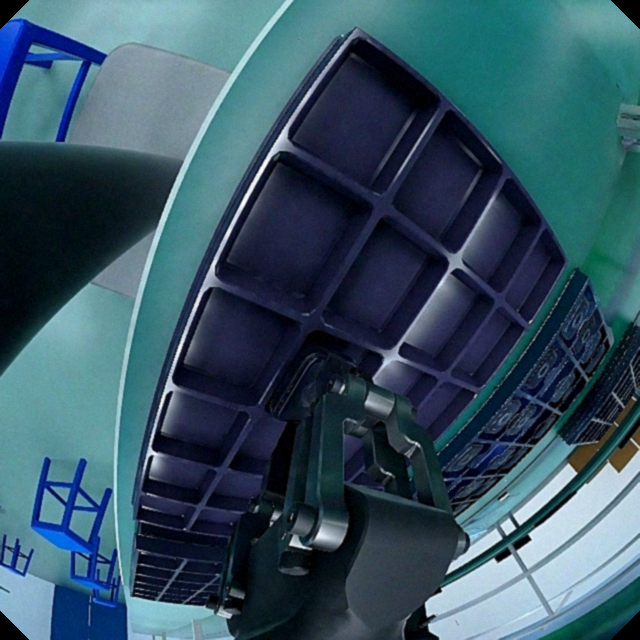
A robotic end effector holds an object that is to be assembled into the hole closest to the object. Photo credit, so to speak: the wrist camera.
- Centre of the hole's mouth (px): [324, 385]
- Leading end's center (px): [311, 384]
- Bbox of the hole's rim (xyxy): [261, 326, 387, 428]
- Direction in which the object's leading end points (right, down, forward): [-0.36, -0.47, 0.81]
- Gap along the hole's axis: 6.7 mm
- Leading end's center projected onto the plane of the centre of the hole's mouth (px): [309, 377]
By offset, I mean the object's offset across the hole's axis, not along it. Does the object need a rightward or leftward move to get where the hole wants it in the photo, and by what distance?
Rightward, 7.0 mm
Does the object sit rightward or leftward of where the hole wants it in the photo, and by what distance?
Leftward, 7.0 mm
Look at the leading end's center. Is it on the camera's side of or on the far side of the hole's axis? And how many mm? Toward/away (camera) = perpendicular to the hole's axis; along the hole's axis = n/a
Camera's side, 10.4 mm
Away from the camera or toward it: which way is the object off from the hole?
toward
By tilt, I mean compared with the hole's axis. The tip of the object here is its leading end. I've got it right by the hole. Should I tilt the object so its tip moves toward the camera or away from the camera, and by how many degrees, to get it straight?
Tip away from the camera, 3.1°
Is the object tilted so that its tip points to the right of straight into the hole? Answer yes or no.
no
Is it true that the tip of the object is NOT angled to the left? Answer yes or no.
no
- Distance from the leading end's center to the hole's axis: 12.5 mm
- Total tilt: 7.7°
